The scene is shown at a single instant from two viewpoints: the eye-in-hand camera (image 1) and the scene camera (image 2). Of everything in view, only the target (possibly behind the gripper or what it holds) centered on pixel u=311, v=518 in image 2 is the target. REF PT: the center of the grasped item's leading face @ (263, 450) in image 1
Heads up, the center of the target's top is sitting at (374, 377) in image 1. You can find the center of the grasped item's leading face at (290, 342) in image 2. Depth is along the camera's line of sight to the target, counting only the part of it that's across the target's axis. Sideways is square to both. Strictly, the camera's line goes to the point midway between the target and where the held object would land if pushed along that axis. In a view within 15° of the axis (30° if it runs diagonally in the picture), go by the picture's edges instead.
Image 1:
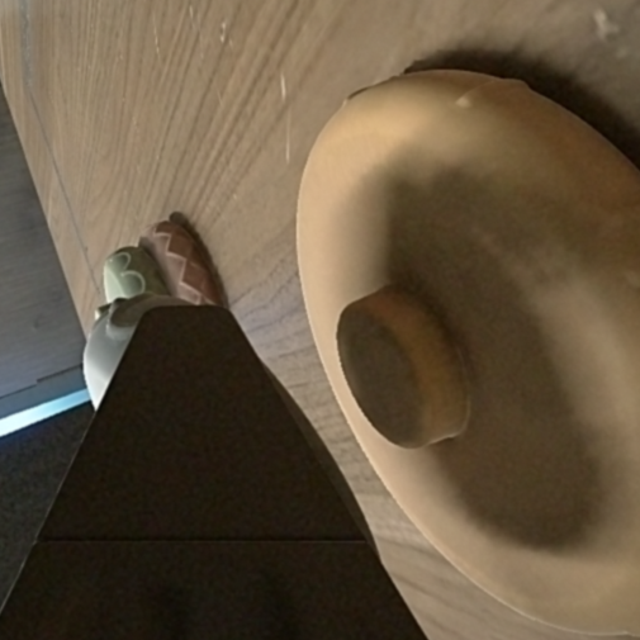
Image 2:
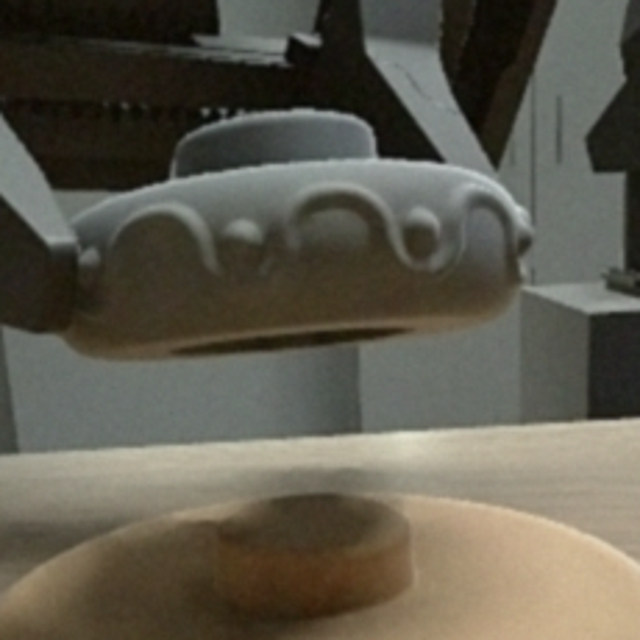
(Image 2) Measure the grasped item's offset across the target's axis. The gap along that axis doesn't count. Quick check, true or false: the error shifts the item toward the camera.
False
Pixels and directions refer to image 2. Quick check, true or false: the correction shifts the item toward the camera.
True
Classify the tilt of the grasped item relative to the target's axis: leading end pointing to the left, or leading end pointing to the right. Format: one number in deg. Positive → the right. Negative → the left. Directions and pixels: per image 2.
2
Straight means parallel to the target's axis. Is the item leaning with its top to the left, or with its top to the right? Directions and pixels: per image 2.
Top to the left
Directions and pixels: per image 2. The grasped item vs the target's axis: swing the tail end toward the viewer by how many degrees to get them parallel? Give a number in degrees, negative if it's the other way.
12
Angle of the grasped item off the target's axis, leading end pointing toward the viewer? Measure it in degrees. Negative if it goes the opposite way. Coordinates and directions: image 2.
12
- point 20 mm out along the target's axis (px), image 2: (303, 367)
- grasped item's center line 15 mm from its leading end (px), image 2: (280, 225)
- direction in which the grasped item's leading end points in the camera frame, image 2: [0.09, 1.00, 0.04]
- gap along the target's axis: 22.8 mm
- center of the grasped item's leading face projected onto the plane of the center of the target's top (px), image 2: (300, 509)
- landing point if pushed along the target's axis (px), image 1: (386, 399)
